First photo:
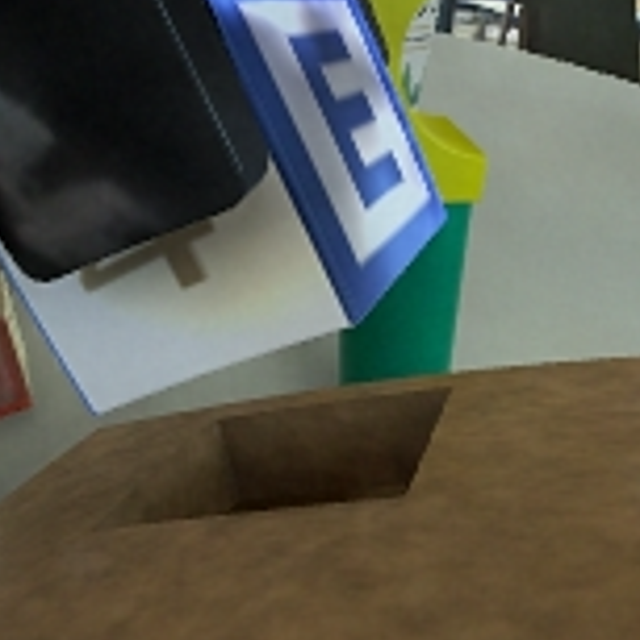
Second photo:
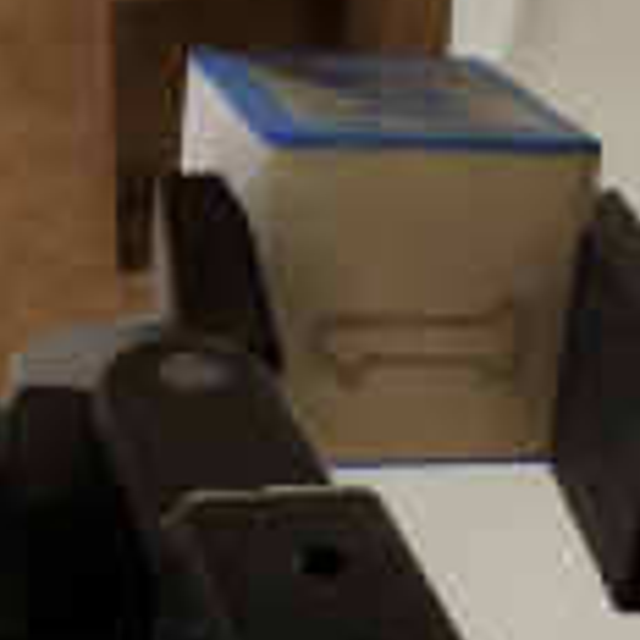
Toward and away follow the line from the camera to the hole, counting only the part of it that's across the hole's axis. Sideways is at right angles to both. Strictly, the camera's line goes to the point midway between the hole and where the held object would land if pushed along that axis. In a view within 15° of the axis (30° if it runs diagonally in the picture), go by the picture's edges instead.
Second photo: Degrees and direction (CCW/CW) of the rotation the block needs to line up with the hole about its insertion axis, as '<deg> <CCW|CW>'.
8 CCW
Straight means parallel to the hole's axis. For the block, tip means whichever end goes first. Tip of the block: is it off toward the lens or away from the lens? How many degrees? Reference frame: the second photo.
Away from the lens, 14°
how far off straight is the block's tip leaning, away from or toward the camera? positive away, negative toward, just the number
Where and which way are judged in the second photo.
+14°
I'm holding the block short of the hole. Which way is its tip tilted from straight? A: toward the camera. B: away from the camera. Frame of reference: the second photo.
B
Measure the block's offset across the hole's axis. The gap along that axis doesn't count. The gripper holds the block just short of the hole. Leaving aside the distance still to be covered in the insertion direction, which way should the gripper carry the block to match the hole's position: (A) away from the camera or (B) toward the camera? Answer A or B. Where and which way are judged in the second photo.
B
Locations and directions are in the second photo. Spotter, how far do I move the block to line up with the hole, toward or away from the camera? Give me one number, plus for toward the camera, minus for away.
+2.4 mm
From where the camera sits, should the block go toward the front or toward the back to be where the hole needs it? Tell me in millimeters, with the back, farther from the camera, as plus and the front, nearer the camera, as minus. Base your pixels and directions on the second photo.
-2.4 mm
